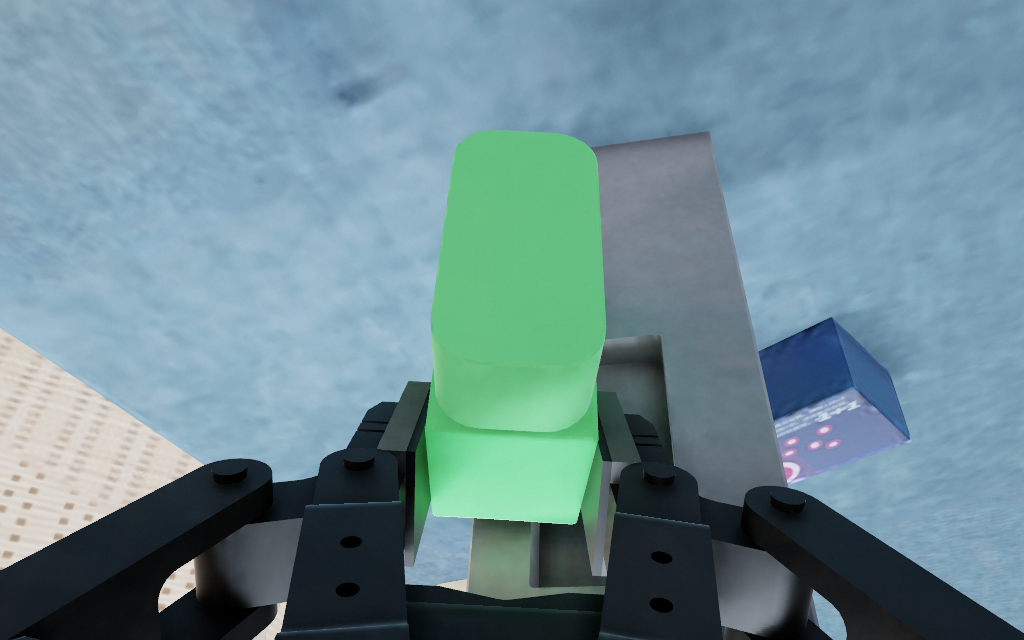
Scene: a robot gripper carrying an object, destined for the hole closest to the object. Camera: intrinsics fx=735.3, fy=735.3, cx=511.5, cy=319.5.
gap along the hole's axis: 4.9 mm
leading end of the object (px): (511, 398)
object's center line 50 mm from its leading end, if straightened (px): (459, 251)

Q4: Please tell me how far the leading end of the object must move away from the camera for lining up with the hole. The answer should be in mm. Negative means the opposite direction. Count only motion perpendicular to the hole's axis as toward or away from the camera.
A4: -16.9

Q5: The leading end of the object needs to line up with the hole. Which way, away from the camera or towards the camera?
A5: towards
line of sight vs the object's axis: 33.1°
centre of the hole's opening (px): (601, 447)
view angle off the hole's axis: 30.8°

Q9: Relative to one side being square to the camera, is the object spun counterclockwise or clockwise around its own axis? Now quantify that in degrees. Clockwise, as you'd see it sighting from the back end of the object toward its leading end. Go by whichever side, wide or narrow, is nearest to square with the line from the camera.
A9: counterclockwise, 1.9°
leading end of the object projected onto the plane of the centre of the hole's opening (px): (514, 409)

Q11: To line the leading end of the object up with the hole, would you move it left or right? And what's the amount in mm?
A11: right, 17.4 mm

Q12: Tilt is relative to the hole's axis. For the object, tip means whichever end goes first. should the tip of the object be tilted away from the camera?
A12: no

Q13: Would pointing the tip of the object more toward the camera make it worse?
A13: No

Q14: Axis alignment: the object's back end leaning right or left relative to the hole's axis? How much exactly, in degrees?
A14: right, 13.5°
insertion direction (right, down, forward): [0.20, 0.64, 0.74]
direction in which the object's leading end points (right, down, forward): [-0.05, 0.63, 0.77]
